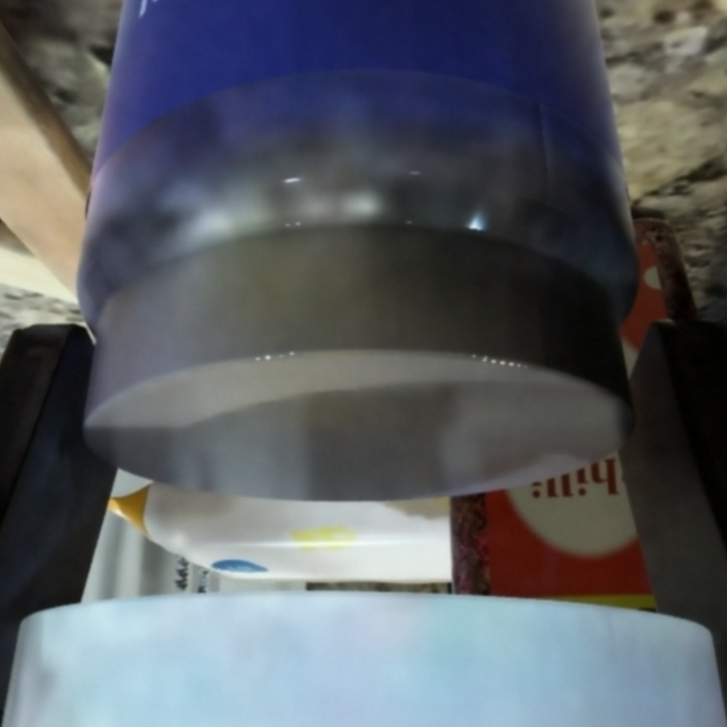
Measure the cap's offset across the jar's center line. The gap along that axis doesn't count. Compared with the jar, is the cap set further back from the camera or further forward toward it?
Further back
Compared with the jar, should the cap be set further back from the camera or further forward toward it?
Further forward
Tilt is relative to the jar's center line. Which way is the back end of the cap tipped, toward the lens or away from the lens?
Toward the lens
